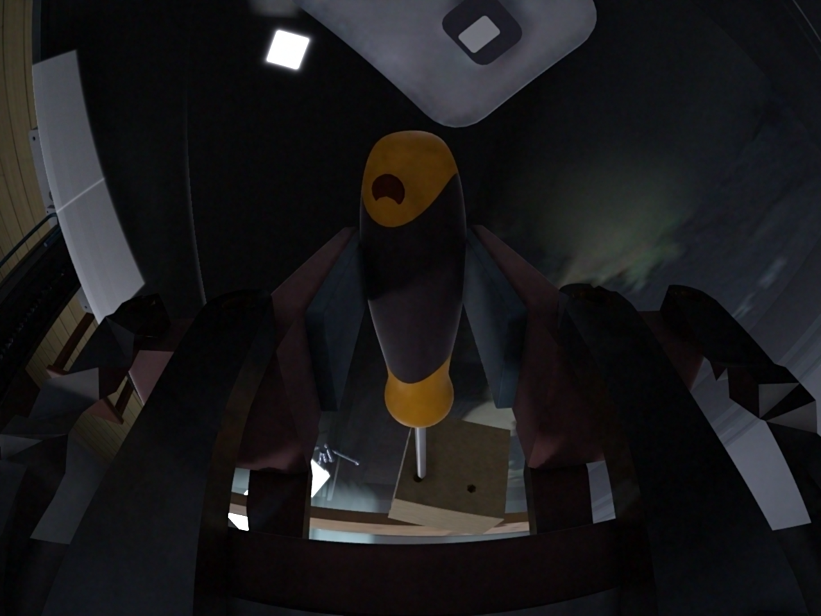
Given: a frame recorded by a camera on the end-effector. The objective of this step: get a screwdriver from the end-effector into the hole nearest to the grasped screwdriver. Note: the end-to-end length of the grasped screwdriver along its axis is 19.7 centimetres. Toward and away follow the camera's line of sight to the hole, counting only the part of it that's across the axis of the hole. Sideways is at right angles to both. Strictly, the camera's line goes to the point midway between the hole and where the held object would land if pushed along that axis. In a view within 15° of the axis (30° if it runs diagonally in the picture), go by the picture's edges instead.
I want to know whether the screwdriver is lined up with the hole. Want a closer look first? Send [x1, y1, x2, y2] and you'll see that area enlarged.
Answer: [380, 410, 480, 510]
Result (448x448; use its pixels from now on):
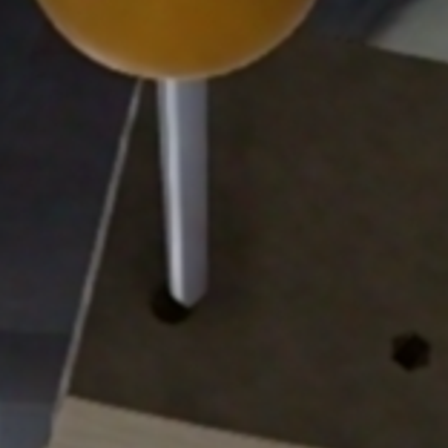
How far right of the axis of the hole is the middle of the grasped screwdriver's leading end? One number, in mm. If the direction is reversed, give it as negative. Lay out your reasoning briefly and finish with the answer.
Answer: Leading end at [188, 300], hole at [172, 303]
Gap along the axis ≈ 1.7 mm
Pushed straight in, it lands at [186, 304]
Its miss has a component of 13.5 px right
Scale that way ≈ 7.02 px/mm
Offset = 13.5 / 7.02 = 1.9 mm
=> +1.9
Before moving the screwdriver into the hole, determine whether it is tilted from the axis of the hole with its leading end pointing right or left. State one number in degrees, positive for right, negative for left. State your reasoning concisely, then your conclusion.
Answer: Leading end at [188, 300]
50 mm back along its center line: [185, 144]
If it were straight, that would be at [257, 154]
The difference has a component of 70.1 px left
At about 8.66 px/mm, that's 70.1 / 8.66 = 8.1 mm
Its back end leans asin(8.1 / 50) = 9° that way, so its leading end points right
=> +9
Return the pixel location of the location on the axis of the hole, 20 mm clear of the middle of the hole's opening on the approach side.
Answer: [195, 253]
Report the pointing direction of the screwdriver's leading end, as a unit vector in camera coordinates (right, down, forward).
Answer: [0.03, 0.75, 0.66]
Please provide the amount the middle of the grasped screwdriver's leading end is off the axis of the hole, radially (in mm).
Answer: 2.1 mm
